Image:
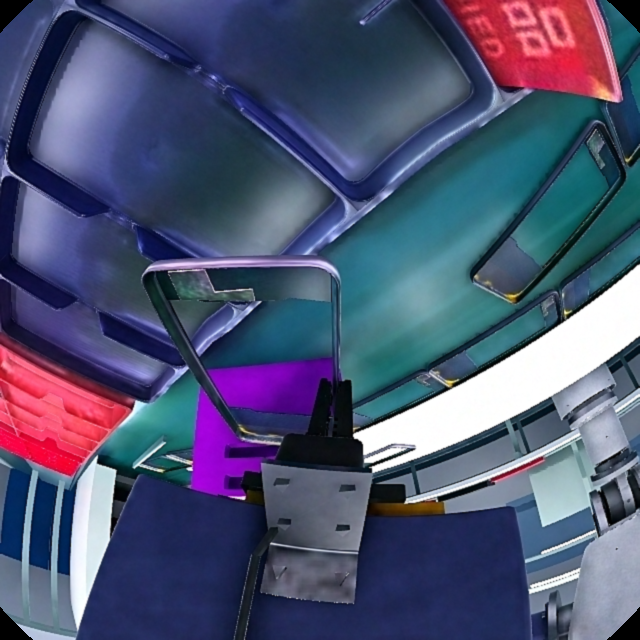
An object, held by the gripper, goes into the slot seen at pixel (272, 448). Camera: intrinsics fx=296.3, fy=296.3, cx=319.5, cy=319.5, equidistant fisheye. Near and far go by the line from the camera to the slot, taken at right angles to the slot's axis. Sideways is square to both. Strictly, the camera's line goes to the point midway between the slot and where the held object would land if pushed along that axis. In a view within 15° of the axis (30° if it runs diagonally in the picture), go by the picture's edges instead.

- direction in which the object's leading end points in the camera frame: [0.04, 0.69, 0.72]

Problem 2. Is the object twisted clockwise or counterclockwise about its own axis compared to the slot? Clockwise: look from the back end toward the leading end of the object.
clockwise

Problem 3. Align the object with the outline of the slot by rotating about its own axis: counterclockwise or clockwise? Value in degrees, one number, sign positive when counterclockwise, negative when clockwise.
+9.6

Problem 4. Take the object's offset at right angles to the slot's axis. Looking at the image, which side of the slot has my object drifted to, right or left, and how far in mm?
Right, 13.4 mm

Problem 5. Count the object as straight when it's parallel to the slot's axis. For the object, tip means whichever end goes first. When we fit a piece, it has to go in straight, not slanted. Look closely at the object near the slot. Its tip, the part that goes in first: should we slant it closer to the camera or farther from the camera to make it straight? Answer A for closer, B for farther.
B

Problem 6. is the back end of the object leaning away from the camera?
yes

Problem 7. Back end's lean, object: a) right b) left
a

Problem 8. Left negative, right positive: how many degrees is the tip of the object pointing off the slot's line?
-2.5°
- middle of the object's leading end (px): [287, 442]
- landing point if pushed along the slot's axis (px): [289, 445]
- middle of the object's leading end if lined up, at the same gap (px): [270, 445]
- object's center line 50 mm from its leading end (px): [277, 415]
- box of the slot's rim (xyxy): [224, 437, 322, 458]
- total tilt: 3.1 degrees
